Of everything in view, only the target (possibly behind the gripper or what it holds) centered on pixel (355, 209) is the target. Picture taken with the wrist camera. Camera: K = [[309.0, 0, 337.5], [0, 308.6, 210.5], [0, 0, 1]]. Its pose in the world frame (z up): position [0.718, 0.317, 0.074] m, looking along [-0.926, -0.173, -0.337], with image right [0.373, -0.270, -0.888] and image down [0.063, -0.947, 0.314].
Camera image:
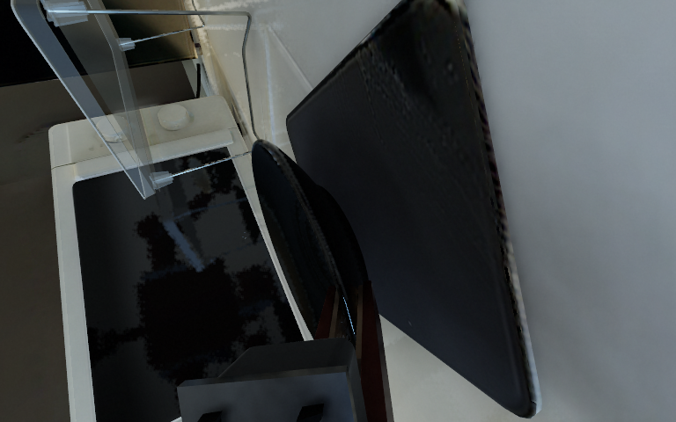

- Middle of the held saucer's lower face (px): [334, 246]
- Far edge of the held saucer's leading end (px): [318, 250]
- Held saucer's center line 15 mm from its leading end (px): [313, 255]
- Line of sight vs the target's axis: 67°
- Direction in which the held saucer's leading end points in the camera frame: [0.88, -0.33, 0.34]
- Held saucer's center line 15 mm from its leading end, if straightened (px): [313, 254]
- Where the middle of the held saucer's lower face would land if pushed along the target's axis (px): [350, 239]
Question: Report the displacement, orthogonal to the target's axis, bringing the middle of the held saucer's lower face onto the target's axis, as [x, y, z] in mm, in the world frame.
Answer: [21.7, 22.8, 0.0]
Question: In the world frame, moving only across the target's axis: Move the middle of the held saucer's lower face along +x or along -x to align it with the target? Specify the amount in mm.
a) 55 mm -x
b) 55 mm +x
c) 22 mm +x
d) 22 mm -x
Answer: c
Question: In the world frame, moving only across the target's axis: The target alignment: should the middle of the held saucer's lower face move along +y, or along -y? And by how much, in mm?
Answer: 23 mm +y
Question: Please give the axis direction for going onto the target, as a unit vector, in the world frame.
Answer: [0.00, 0.00, -1.00]
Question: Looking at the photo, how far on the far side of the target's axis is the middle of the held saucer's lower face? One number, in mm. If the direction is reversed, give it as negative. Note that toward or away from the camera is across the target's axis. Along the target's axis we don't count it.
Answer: 27
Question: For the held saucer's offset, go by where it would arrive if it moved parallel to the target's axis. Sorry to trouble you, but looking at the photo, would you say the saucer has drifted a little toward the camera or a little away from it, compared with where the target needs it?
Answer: away
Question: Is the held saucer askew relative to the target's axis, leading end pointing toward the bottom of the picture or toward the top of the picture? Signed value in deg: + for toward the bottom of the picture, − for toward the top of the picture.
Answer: -1
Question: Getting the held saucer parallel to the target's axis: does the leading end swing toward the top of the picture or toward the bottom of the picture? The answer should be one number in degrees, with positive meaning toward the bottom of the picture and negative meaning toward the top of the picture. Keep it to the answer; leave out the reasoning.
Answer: 1
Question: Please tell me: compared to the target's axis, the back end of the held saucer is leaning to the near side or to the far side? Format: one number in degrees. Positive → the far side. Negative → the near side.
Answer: 0
